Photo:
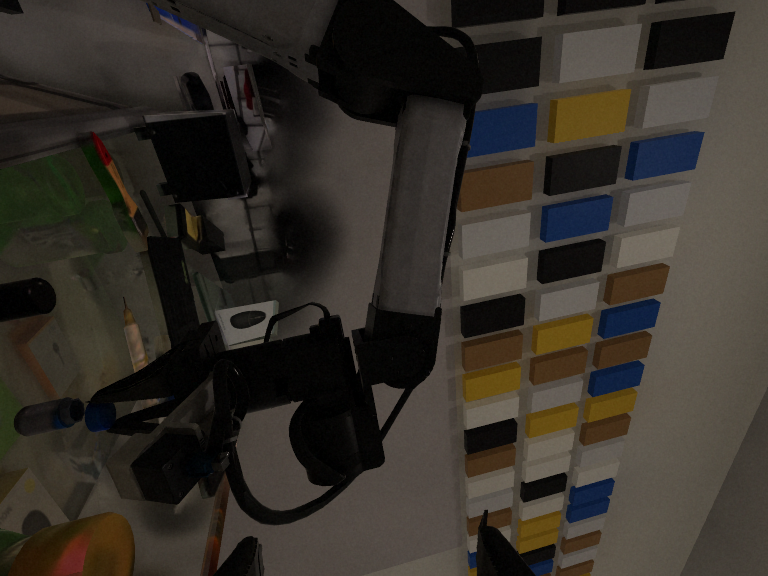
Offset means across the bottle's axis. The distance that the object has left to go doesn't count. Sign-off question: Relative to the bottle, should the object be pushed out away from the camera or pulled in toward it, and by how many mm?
Out away from the camera, 5.2 mm
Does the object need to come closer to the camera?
No.
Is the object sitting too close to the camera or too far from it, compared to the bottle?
Too close
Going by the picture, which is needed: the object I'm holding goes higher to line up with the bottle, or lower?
higher
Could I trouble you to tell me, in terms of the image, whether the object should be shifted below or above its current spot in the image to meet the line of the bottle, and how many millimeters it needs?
Above, 7.8 mm
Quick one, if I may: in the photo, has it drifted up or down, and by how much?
Down, 7.8 mm
